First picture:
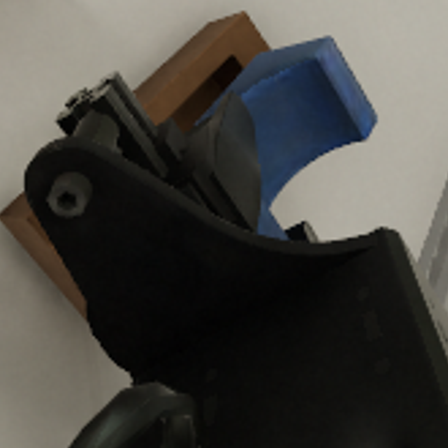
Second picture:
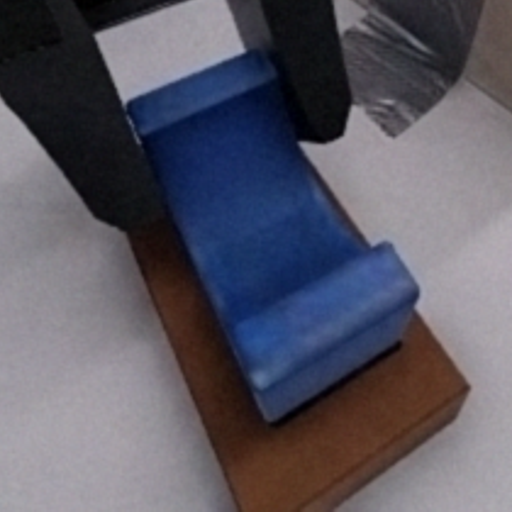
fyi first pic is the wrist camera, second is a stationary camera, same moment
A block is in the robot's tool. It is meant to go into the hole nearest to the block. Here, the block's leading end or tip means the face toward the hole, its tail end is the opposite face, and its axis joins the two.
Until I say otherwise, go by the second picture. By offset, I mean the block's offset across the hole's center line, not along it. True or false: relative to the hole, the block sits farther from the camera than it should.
False

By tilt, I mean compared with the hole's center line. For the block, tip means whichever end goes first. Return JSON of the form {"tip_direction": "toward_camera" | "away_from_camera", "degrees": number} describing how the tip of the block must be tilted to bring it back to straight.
{"tip_direction": "toward_camera", "degrees": 7}

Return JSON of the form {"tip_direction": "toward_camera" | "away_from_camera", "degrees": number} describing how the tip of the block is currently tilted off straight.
{"tip_direction": "away_from_camera", "degrees": 7}

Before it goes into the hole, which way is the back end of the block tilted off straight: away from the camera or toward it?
The back end is tilted 7° toward the camera.
